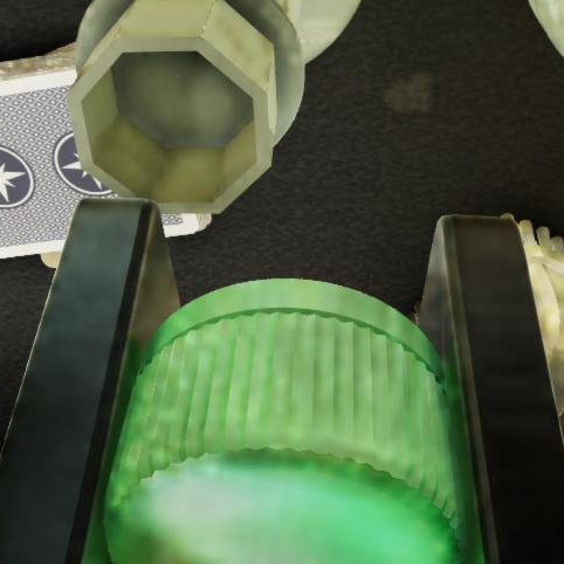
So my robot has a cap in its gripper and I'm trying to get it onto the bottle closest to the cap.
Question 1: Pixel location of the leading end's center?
(291, 393)
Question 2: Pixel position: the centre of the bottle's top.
(170, 131)
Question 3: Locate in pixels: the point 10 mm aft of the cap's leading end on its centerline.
(285, 494)
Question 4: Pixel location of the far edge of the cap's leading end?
(267, 483)
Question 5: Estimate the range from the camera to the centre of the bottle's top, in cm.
8.1 cm
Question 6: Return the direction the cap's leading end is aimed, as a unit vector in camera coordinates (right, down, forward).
[0.05, -0.60, 0.80]
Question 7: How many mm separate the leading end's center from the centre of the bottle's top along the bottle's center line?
22.5 mm
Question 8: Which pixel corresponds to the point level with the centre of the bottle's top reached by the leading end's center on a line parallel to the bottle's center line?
(298, 240)
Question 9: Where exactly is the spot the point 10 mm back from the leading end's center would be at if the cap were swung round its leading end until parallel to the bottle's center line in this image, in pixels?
(287, 491)
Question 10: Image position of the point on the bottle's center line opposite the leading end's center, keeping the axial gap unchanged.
(124, 269)
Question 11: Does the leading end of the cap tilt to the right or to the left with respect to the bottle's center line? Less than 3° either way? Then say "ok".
ok
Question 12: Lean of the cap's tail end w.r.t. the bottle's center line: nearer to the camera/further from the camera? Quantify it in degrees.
2° further
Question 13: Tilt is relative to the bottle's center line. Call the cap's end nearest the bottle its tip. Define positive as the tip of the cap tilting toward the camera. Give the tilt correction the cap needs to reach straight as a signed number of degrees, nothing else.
-2
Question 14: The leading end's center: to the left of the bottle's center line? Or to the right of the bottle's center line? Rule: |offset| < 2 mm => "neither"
Right
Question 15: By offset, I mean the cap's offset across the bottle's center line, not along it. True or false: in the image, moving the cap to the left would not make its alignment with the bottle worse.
True
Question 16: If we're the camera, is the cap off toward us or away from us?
away from us
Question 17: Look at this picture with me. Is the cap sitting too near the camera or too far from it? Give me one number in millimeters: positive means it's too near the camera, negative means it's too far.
-10.5 mm
